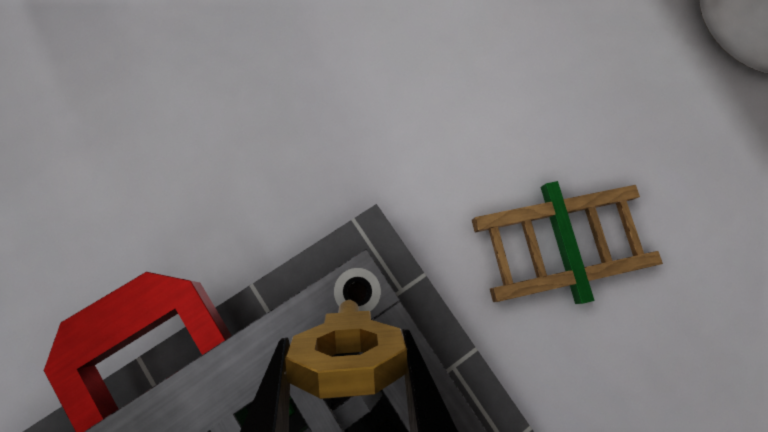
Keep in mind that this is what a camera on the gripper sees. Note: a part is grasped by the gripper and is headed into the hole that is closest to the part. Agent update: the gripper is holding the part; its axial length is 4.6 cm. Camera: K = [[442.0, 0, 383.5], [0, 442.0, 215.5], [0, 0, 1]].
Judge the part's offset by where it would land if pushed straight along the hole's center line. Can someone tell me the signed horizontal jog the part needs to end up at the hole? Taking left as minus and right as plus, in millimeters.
+2.7 mm
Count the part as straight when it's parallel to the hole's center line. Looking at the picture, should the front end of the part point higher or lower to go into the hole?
lower
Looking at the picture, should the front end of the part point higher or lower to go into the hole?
lower
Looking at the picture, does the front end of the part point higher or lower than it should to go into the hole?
higher
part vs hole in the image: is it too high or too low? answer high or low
low
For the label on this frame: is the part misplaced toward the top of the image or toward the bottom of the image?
Bottom
